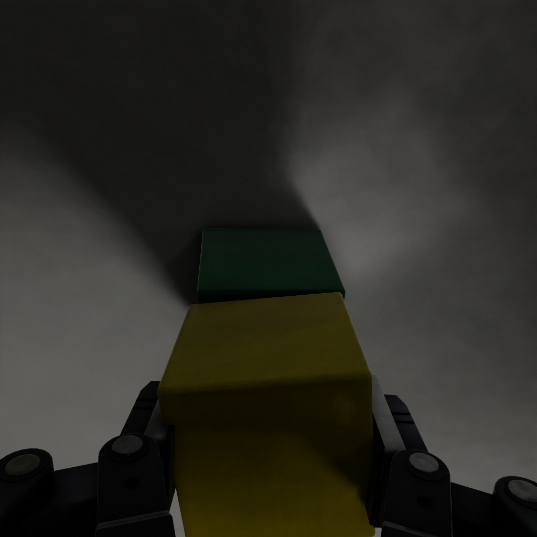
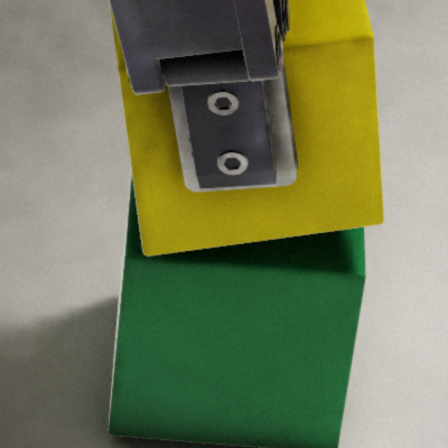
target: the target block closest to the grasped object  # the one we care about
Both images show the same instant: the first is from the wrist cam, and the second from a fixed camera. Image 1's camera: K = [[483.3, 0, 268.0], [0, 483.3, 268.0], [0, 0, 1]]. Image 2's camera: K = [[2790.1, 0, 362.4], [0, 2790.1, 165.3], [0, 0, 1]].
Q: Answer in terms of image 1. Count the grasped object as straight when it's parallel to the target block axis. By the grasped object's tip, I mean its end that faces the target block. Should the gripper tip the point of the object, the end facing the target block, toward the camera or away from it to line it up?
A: Toward the camera
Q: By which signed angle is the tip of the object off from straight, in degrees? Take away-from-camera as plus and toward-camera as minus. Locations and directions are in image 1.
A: +11°
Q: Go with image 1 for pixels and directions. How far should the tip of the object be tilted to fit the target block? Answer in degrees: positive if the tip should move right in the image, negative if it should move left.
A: -3°
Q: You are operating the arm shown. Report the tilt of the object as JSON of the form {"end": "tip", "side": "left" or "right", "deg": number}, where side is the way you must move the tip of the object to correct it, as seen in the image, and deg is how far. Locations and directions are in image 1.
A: {"end": "tip", "side": "left", "deg": 3}
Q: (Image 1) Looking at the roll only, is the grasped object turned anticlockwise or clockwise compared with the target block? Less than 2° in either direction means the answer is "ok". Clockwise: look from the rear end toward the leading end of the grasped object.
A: anticlockwise
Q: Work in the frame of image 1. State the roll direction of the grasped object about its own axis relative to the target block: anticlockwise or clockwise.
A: anticlockwise
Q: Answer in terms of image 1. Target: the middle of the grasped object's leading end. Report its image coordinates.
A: [271, 364]
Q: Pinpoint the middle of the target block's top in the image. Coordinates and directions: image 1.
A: [269, 350]
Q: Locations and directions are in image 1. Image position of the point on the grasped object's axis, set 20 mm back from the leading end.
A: [271, 398]
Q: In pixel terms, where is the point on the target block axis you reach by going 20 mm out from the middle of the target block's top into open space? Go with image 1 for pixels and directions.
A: [273, 390]
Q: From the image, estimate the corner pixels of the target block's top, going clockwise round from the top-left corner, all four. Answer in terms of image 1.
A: [196, 290], [347, 290], [330, 400], [199, 403]
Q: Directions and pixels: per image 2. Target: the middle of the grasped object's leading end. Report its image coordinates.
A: [250, 164]
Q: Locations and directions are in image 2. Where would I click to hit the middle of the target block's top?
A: [247, 193]
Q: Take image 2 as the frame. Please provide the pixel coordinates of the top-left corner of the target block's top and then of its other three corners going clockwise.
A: [135, 115], [362, 135], [367, 277], [124, 256]
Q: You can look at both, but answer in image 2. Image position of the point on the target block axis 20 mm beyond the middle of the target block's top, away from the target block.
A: [257, 116]
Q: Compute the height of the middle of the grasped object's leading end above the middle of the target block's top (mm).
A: 7.5
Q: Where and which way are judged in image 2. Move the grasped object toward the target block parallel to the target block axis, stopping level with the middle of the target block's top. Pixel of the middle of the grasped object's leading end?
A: [246, 193]
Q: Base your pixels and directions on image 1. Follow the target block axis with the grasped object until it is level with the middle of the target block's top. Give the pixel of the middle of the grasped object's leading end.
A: [269, 349]
